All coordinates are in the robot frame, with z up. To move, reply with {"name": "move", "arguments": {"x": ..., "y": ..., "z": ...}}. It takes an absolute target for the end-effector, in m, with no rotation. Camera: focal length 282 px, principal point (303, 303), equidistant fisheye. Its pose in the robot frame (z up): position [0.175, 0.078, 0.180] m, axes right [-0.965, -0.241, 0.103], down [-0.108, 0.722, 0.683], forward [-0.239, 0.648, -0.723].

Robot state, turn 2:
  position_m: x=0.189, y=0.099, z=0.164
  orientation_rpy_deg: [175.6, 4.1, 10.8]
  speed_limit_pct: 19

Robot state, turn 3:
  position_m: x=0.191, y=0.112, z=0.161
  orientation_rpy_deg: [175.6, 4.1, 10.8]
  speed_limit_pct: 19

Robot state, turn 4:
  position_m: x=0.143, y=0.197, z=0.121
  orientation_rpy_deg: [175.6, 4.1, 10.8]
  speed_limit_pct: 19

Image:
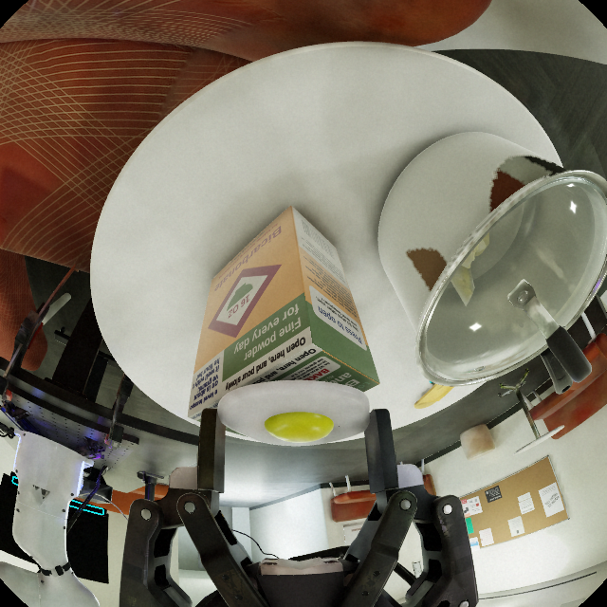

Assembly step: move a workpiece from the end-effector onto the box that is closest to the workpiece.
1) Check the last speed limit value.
19%
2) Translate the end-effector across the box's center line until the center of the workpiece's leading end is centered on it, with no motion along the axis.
{"name": "move", "arguments": {"x": 0.152, "y": 0.204, "z": 0.121}}
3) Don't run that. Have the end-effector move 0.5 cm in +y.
{"name": "move", "arguments": {"x": 0.143, "y": 0.202, "z": 0.121}}
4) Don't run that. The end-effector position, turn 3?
x=0.191, y=0.112, z=0.161
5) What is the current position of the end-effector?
x=0.143, y=0.197, z=0.121
